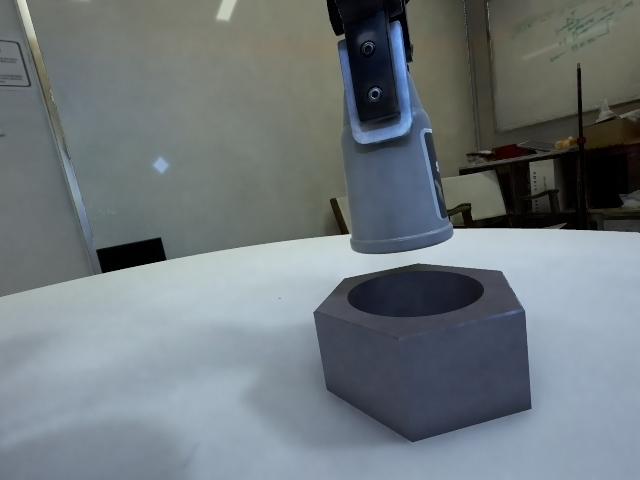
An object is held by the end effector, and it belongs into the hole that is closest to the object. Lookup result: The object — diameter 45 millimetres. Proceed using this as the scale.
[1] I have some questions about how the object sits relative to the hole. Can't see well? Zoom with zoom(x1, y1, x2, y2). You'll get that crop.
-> zoom(290, 100, 550, 360)
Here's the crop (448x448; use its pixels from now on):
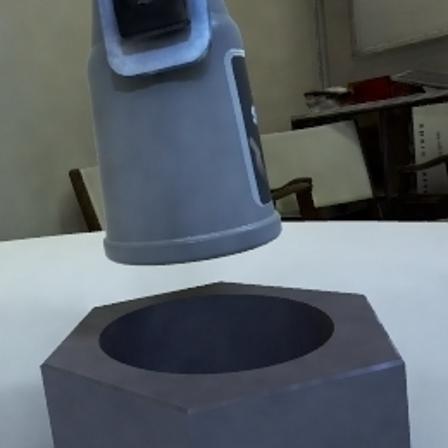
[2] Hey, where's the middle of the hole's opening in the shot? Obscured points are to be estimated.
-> (209, 327)
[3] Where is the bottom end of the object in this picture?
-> (190, 245)
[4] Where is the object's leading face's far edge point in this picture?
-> (189, 231)
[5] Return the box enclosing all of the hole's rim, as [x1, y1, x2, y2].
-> [98, 294, 333, 374]
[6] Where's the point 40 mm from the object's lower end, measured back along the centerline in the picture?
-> (166, 91)
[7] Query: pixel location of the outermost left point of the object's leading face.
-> (106, 257)
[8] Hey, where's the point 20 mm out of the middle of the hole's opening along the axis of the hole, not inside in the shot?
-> (198, 239)
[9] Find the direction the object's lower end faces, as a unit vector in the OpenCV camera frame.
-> [0.19, 0.97, 0.14]
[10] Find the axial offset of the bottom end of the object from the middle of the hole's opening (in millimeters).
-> 14.1 mm
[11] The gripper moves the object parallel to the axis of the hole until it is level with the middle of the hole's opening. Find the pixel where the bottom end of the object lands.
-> (197, 296)
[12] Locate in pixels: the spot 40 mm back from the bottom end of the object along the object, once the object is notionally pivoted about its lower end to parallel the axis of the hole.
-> (171, 90)
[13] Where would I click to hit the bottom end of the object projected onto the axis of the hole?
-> (201, 265)
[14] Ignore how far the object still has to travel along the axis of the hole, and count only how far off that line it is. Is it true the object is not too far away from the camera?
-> No
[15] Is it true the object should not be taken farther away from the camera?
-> Yes
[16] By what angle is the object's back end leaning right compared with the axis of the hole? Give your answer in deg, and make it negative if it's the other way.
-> -1.6
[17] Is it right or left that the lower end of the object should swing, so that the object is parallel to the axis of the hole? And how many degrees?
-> left, 1.6 deg
